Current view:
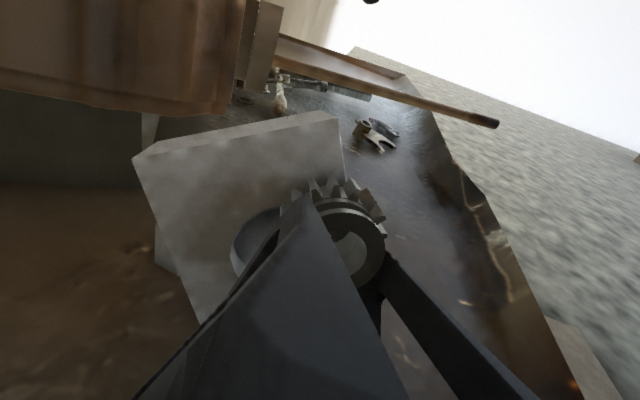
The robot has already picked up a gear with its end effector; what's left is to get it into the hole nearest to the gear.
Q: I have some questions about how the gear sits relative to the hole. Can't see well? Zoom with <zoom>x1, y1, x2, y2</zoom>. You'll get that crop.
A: <zoom>180, 40, 490, 350</zoom>
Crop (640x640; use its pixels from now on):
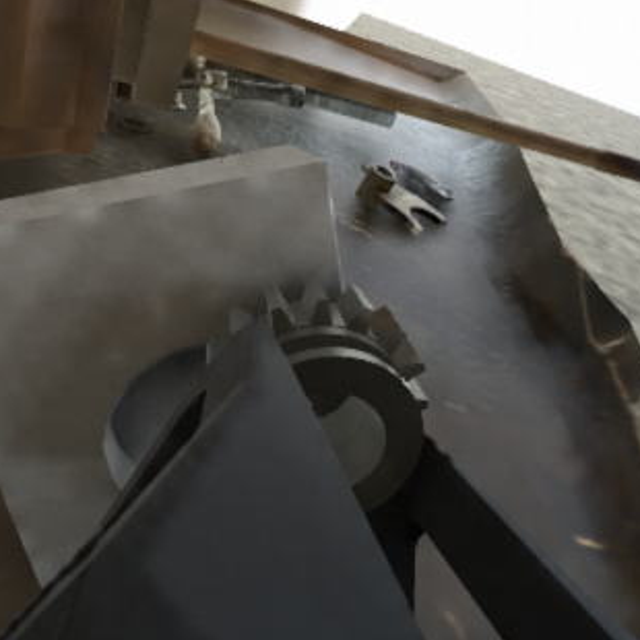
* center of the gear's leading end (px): (307, 378)
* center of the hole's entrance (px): (212, 439)
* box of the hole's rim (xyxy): [105, 343, 314, 525]
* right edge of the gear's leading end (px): (408, 347)
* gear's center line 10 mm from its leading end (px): (315, 405)
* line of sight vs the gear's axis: 28.8 deg
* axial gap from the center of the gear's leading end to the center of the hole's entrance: 2.3 mm
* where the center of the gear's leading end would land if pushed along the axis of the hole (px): (304, 373)
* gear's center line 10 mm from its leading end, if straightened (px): (320, 403)
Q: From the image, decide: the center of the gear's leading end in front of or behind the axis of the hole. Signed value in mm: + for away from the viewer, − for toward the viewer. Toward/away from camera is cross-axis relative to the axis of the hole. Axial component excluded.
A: -6.9
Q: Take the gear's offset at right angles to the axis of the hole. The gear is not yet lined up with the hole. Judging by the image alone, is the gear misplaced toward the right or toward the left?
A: Toward the right
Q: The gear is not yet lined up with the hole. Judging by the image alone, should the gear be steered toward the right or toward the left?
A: Toward the left
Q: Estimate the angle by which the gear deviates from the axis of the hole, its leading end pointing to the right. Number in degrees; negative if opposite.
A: 5.5
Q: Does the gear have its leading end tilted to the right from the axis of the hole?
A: yes
